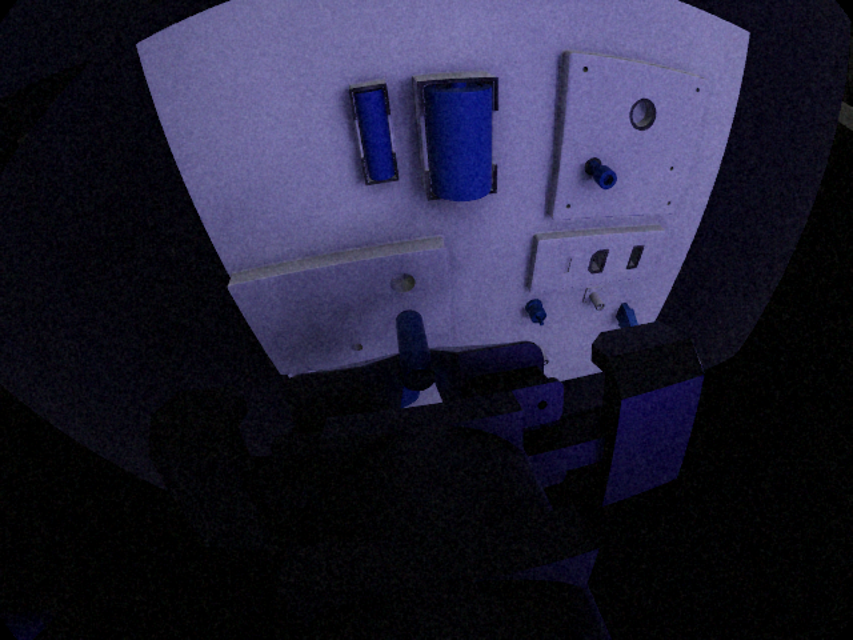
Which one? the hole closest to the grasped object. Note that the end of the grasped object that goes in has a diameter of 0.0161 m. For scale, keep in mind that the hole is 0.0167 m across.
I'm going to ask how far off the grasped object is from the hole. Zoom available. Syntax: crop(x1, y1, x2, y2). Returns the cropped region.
crop(320, 270, 500, 450)
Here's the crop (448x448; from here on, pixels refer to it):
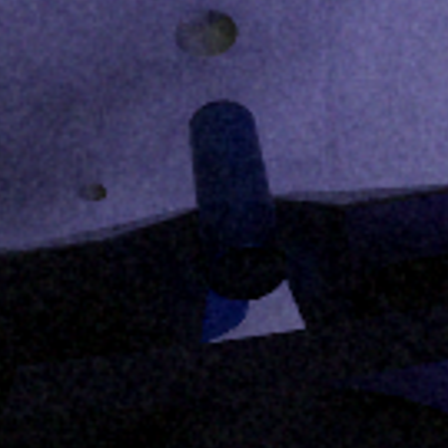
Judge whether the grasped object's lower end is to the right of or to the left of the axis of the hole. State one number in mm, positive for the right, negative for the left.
1
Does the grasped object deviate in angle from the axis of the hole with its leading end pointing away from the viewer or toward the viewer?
Away
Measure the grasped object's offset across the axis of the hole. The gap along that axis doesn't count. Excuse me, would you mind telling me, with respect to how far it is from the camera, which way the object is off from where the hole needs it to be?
Too near the camera
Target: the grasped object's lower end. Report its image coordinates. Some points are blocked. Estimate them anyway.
(221, 126)
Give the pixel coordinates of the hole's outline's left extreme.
(174, 39)
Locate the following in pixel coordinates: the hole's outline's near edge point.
(202, 10)
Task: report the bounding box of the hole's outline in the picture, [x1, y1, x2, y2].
[174, 10, 237, 58]
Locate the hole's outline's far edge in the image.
(209, 57)
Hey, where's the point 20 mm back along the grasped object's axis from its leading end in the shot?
(230, 179)
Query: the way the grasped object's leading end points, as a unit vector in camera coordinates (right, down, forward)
[-0.13, -0.58, 0.80]
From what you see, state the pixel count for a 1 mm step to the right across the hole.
3.7
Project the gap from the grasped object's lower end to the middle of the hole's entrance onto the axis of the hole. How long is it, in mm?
36 mm
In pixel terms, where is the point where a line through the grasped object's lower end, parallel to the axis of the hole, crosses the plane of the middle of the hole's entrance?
(208, 28)
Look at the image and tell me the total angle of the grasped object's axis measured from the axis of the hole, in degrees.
11.0
